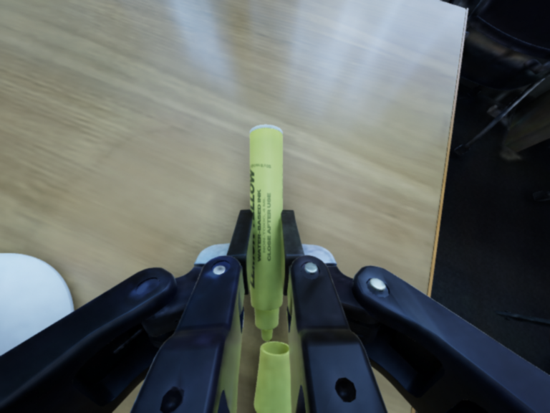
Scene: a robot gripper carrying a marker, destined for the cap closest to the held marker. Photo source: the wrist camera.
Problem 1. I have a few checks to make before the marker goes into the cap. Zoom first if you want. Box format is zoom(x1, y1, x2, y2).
zoom(190, 270, 310, 390)
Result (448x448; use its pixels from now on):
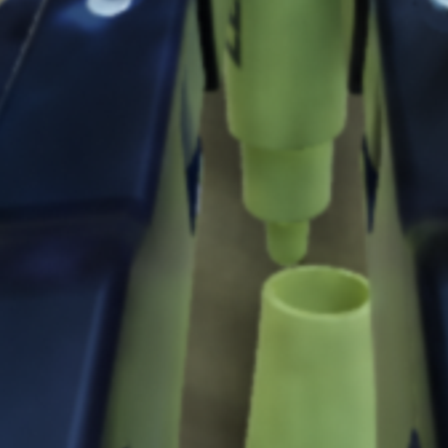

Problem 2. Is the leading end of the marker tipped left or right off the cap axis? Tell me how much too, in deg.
right, 3°

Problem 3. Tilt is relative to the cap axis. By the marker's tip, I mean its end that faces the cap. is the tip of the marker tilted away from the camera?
yes

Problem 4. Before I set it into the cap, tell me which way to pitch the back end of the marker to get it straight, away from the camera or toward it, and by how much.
Away from the camera by 13°
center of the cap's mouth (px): (321, 290)
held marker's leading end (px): (287, 267)
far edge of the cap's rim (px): (321, 269)
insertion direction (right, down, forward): [-0.05, 0.96, -0.29]
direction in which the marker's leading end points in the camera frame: [0.01, 1.00, -0.07]
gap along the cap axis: 2 mm
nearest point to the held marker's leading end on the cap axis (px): (322, 268)
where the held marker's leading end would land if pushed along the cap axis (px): (286, 288)
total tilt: 13°
